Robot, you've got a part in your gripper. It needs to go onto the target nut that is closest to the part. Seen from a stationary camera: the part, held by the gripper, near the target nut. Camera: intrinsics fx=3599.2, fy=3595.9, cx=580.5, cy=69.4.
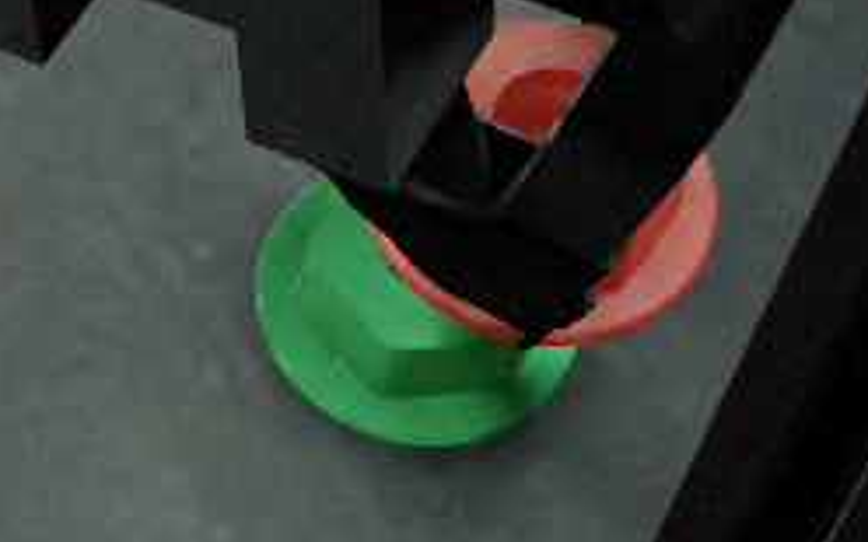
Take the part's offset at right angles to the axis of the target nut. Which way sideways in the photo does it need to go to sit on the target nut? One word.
left

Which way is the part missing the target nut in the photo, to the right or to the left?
It's missing it to the right.

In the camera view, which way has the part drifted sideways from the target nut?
To the right

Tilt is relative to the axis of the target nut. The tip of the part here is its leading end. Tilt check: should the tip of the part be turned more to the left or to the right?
left

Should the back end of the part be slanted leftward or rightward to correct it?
It should be slanted rightward.

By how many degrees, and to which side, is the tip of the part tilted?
3° to the right

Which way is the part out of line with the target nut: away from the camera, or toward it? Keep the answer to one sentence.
It is out of line toward the camera.

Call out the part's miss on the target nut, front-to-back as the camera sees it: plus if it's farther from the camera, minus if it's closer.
-4.5 mm
